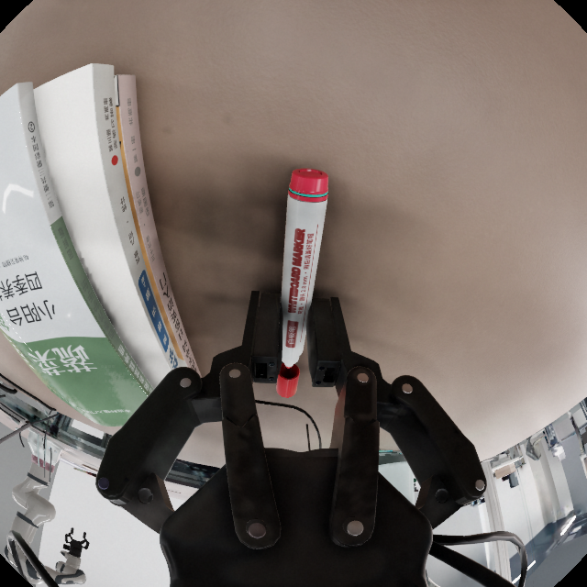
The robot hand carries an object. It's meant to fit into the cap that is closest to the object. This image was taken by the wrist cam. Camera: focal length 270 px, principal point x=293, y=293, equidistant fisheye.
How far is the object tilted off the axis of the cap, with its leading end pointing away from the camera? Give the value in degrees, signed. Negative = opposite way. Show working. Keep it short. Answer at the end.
Leading end at x=288, y=367
50 mm back along its center line: x=293, y=322
If it were straight, that would be at x=293, y=321
The difference has a component of 1.2 px towards the camera
At about 1.23 px/mm, that's 1.2 / 1.23 = 1.0 mm
Its rear end leans asin(1.0 / 50) = 1° that way, so its leading end points away from the camera
So: 1
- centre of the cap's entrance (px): x=288, y=370
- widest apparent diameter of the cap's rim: 18 px
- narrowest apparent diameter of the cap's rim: 15 px
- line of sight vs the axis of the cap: 33 degrees
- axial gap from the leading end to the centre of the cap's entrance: 5.0 mm
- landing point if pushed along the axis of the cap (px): x=288, y=371
